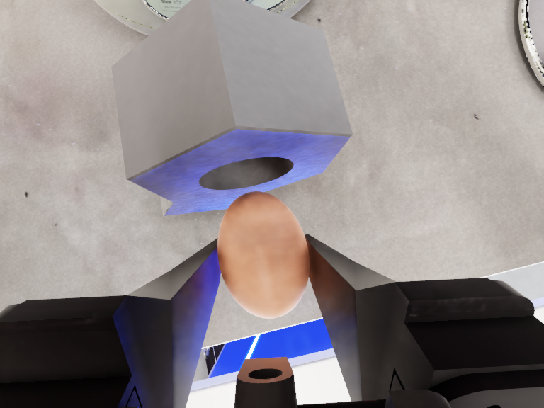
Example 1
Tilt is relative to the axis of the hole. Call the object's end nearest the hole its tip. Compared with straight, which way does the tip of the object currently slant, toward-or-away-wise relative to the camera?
Toward the camera
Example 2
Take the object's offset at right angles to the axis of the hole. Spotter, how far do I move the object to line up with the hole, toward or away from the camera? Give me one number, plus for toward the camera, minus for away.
-7.3 mm
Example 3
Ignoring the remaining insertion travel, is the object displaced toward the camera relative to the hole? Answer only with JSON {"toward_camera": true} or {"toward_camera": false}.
{"toward_camera": true}
